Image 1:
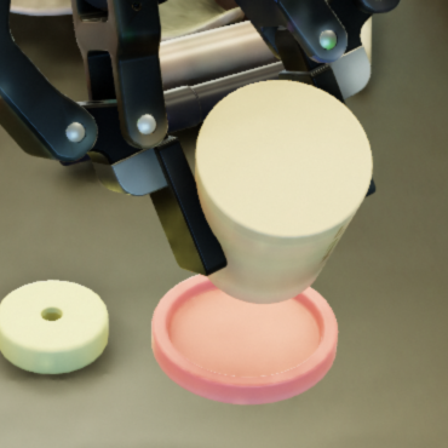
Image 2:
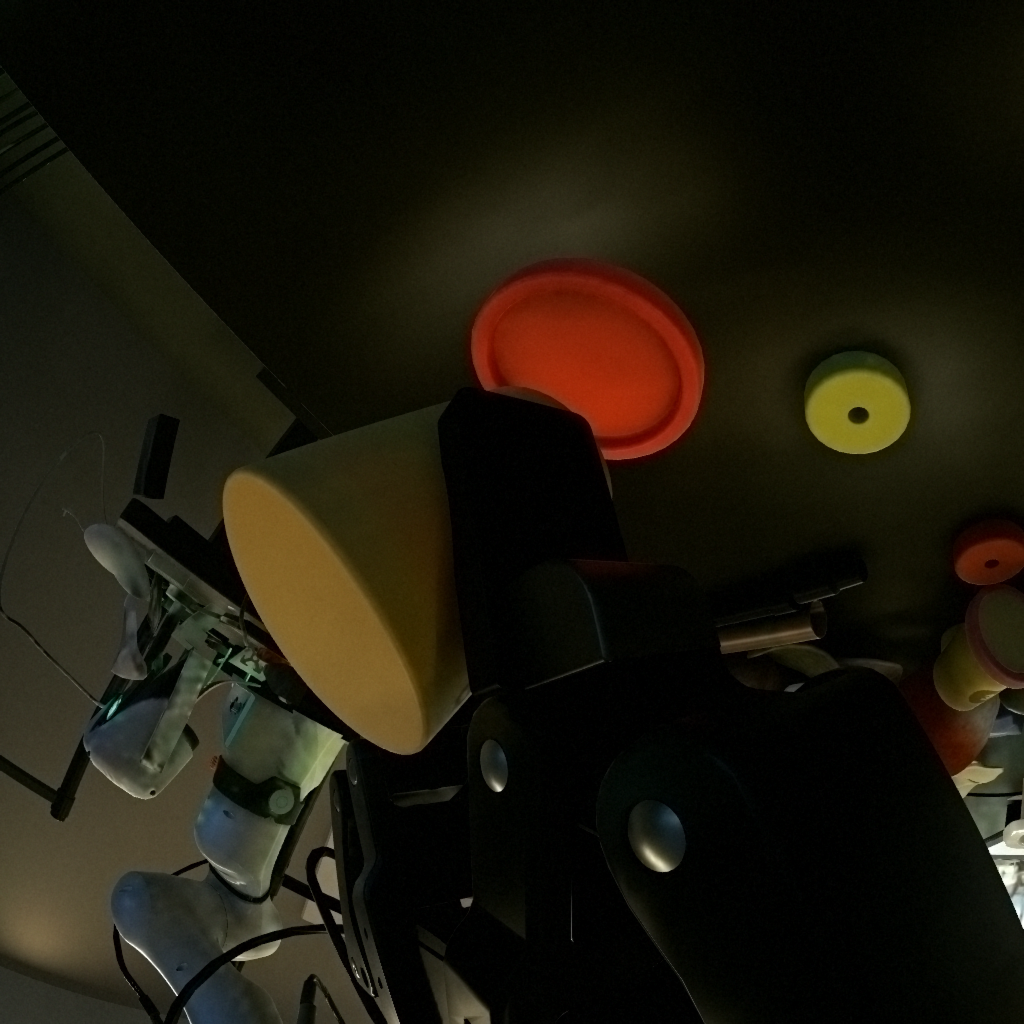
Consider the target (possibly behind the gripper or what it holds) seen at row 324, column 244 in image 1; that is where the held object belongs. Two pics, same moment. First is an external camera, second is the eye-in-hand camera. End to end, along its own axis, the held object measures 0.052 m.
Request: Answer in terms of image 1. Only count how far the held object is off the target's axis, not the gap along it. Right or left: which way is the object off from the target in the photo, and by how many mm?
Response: Right, 3.1 mm
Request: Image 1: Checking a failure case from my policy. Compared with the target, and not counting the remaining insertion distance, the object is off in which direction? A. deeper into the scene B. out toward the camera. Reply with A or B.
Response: A
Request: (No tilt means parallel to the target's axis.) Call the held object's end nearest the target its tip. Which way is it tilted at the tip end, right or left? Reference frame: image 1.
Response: left
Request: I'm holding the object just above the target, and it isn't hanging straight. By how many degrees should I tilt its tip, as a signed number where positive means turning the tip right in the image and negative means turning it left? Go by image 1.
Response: 6°
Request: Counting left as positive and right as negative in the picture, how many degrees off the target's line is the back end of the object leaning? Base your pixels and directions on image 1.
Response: -6°
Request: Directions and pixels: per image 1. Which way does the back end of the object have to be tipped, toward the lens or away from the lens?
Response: Away from the lens
